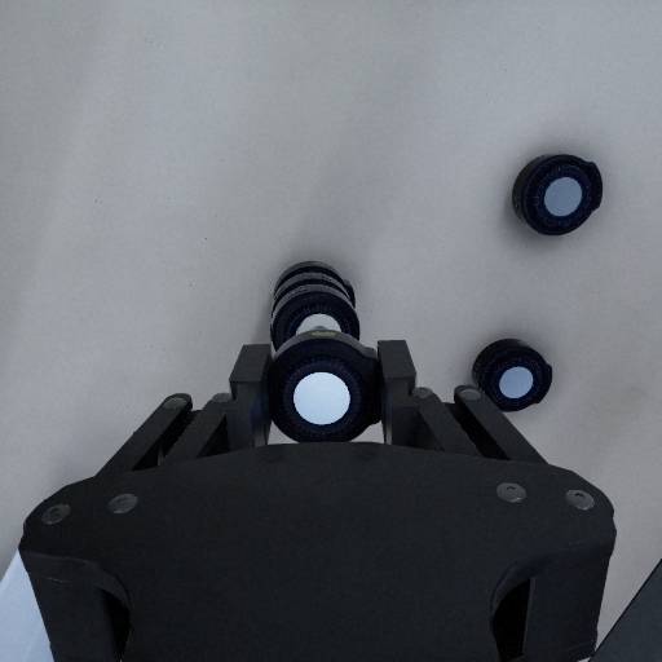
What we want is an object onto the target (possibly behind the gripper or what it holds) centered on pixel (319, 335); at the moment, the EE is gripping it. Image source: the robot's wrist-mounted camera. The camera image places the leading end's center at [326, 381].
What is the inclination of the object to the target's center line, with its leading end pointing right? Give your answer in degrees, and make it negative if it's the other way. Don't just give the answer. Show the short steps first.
Leading end at [326, 381]
10 mm back along its center line: [325, 395]
If it were straight, that would be at [329, 397]
The difference has a component of 3.7 px left
At about 4.01 px/mm, that's 3.7 / 4.01 = 0.9 mm
Its rear end leans asin(0.9 / 10) = 5° that way, so its leading end points right
So: 5
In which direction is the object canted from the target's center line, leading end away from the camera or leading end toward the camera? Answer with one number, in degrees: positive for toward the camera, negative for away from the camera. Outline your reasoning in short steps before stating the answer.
If it were straight, the object would be seen about 25° from end-on
It's seen about 21° from end-on
Its rear end leans 25 - 21 = 4° toward the camera, so its leading end points away from the camera
So: -4
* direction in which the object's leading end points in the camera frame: [0.01, -0.27, 0.96]
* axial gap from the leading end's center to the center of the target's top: 35.3 mm
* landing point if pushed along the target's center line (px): [317, 335]
